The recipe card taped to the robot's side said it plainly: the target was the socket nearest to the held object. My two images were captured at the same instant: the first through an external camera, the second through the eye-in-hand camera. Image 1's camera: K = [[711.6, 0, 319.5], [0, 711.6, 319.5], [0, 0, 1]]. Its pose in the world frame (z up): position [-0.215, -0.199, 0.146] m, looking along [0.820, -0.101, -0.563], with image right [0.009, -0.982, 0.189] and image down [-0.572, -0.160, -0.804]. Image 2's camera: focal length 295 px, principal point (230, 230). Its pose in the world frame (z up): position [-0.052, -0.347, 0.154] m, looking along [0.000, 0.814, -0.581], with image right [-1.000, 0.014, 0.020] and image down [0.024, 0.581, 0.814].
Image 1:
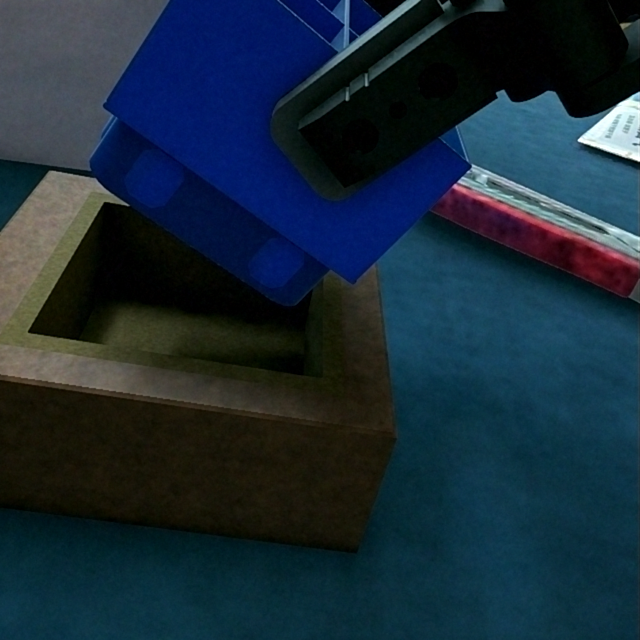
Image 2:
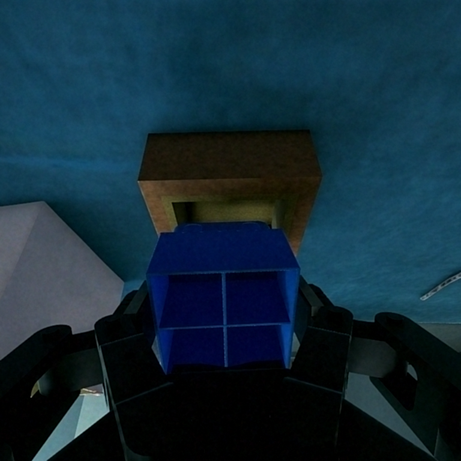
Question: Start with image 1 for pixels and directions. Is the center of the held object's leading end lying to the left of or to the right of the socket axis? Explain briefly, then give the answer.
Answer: Leading end at (215, 192), socket at (199, 278)
Gap along the axis ≈ 23.2 mm
Pushed straight in, it lands at (206, 268)
Its miss has a component of 5.4 px to the right
Scale that way ≈ 3.74 px/mm
Offset = 5.4 / 3.74 = 1.4 mm
So: right
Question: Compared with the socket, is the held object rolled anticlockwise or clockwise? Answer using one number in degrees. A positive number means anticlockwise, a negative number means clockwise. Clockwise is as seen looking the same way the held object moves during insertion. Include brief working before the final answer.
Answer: Across its leading end, its midline runs from (115, 122) to (303, 255)
Matched to the socket, that would run from (115, 123) to (303, 254)
So it's rolled about 1° clockwise
So: -1
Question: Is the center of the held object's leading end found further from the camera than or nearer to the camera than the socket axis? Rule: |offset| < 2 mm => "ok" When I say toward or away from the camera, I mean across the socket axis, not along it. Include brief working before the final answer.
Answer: Image 1: leading end at (215, 192), socket at (199, 278)
Image 2: leading end at (222, 264), socket at (230, 234)
Let g be the gap along the axis, d the offset away from image 1's camera, and s the offset to the right in image 1
s ≈ 1.4 mm
In image 1 it looks 22.4 mm out along the axis: 0.84 g + 0.54 d = 22.4
In image 2 it looks -5.5 mm across the axis (right is positive): -1.0 d - 0.08 s = -5.5
Solving: g = 23.2 mm, d = 5.4 mm
So: further
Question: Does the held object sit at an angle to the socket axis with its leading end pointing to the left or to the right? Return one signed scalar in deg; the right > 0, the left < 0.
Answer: -28
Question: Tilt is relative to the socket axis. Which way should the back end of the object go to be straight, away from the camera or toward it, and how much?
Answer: Away from the camera, 5 degrees.
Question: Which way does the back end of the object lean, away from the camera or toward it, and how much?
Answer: Toward the camera, 5 degrees.
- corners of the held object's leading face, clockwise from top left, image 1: (144, 83), (309, 205), (296, 318), (78, 173)
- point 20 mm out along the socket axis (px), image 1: (206, 212)
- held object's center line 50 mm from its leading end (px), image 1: (340, 35)
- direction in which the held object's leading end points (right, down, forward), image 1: [-0.63, 0.61, 0.48]
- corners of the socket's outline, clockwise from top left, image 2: (171, 202), (288, 199), (275, 258), (187, 260)
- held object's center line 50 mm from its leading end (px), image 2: (225, 322)
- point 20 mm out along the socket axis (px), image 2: (231, 260)
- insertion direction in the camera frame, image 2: [-0.02, -0.81, 0.58]
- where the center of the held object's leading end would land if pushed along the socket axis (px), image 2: (222, 233)
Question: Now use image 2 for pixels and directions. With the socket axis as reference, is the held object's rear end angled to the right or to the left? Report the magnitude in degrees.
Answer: right, 2°
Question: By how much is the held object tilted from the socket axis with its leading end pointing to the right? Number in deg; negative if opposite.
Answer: -2
